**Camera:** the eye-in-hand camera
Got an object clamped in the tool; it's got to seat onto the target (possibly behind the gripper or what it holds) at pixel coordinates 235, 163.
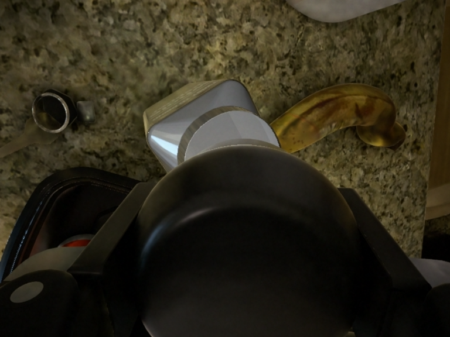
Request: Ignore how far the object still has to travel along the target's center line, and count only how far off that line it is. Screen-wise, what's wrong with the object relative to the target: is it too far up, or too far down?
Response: It's too far down on the screen.
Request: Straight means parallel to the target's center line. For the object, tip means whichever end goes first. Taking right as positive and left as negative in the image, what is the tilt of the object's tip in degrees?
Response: 20°
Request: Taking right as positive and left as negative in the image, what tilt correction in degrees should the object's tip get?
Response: -20°
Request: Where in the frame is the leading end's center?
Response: [242, 207]
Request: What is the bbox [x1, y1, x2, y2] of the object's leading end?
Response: [173, 138, 314, 268]
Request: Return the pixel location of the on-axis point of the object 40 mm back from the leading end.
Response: [242, 293]
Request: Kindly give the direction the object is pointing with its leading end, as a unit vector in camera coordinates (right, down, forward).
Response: [0.06, -0.28, 0.96]
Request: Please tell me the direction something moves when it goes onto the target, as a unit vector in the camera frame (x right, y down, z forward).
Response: [-0.29, -0.26, 0.92]
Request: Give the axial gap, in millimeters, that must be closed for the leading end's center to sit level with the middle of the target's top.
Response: 22.5 mm
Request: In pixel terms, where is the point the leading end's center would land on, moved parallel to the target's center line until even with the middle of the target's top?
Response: [223, 186]
